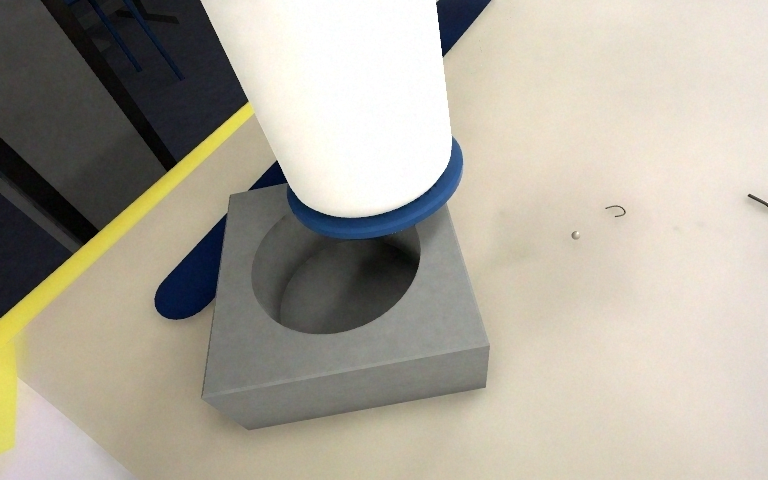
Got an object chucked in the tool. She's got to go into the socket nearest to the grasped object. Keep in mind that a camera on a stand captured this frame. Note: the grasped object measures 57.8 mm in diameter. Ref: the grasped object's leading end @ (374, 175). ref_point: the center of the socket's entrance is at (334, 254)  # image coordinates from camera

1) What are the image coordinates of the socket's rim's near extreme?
(353, 329)

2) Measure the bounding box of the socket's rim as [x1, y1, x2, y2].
[251, 192, 420, 334]

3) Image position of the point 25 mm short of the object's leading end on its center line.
(354, 107)

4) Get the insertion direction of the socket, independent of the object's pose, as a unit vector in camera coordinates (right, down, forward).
[0.15, 0.61, 0.78]

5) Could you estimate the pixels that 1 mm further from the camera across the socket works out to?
2.3

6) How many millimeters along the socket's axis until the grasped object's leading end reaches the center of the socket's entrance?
18.6 mm

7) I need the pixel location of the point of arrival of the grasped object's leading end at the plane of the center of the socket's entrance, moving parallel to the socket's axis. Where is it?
(382, 212)

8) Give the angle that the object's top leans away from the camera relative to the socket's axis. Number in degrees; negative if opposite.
+6.1

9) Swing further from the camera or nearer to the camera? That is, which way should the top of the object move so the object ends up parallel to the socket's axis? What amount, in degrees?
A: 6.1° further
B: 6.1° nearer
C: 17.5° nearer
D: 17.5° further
B

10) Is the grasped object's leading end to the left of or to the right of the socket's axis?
Right

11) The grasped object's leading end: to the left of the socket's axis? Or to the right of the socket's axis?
Right

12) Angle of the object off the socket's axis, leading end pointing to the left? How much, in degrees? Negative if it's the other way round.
-1.7

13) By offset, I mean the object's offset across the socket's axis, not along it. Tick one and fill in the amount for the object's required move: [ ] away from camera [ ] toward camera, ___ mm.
Toward camera, 12.0 mm

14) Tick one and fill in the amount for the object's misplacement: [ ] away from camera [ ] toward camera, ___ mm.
Away from camera, 12.0 mm

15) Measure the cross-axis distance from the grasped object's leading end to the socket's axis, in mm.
23.8 mm
